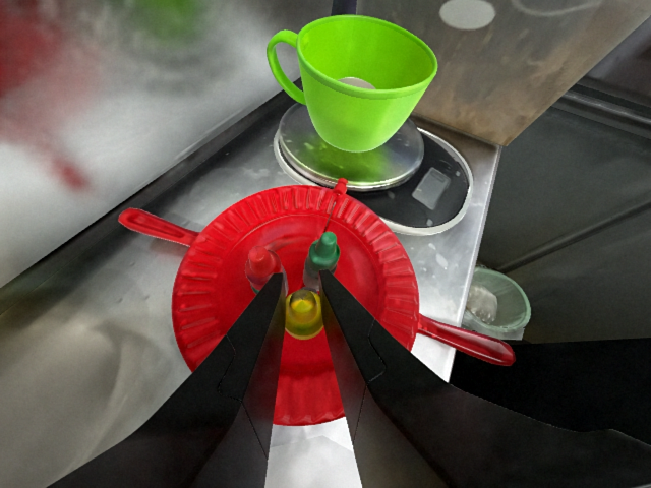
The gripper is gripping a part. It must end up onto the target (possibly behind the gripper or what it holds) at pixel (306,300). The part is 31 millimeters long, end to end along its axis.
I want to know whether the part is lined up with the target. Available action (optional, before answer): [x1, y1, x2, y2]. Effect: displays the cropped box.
[250, 250, 370, 370]
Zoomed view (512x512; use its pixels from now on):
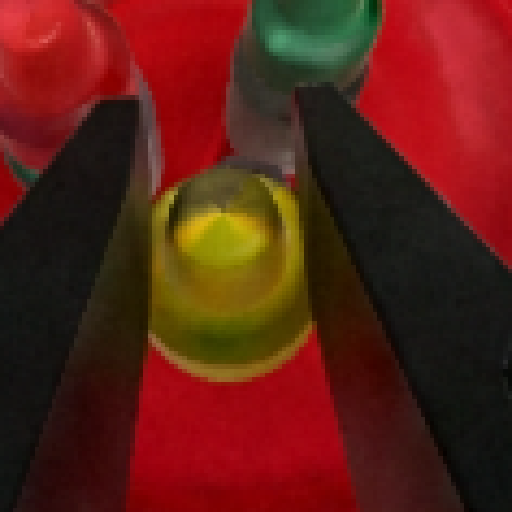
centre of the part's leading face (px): (231, 287)
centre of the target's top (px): (240, 216)
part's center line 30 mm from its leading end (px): (224, 219)
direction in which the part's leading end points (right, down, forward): [-0.07, 0.50, 0.86]
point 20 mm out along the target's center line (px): (241, 175)
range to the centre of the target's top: 12.1 cm
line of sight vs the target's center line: 13°
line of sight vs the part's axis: 11°
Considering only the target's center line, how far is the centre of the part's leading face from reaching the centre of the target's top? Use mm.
Hard to tell from nearly end-on: probably 0 to 10 mm. A side view would settle it.
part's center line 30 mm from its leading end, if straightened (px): (229, 232)
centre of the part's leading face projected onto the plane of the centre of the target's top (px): (231, 296)
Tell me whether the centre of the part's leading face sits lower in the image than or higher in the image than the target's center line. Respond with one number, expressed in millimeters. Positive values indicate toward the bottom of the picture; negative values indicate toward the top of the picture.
9.9
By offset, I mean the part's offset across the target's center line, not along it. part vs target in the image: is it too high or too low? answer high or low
low
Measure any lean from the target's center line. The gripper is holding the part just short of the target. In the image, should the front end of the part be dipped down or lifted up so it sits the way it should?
up
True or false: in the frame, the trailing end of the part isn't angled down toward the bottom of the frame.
True
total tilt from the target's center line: 2°
